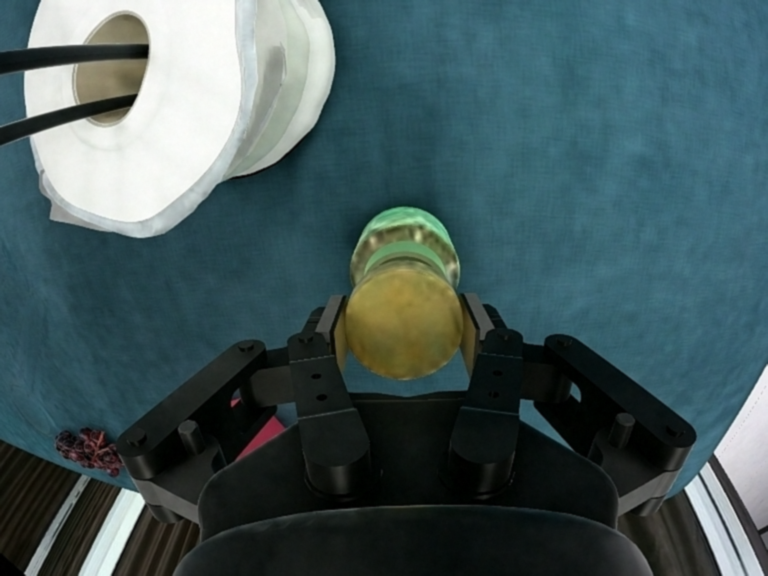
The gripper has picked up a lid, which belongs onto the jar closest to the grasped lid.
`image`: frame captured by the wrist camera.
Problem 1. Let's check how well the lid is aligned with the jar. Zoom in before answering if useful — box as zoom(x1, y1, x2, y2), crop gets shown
zoom(300, 200, 500, 400)
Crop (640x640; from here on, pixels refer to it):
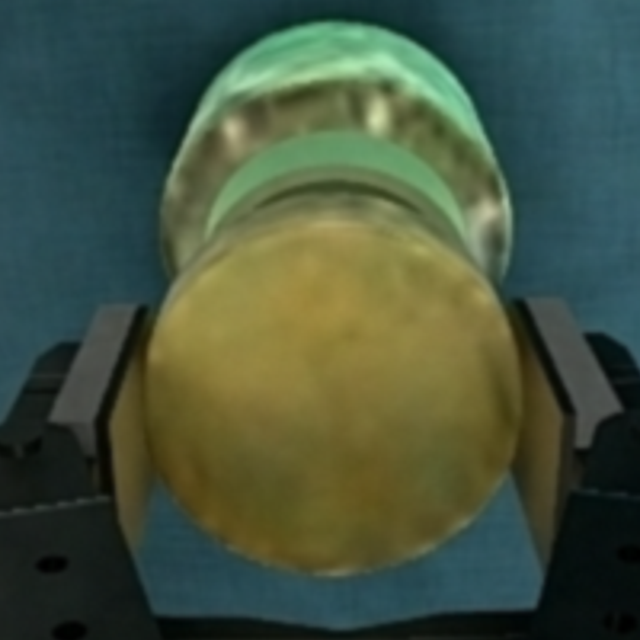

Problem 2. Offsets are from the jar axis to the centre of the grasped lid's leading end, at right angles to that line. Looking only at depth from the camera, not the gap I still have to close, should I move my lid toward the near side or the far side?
Toward the far side.

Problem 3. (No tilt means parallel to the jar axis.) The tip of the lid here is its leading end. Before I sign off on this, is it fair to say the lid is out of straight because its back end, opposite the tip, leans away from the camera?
No
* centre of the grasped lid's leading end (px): x=331, y=366
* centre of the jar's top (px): x=335, y=292
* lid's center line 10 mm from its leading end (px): x=332, y=396
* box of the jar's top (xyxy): [197, 163, 474, 407]
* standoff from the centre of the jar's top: 26.5 mm
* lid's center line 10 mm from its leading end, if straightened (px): x=330, y=409
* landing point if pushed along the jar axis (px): x=332, y=272
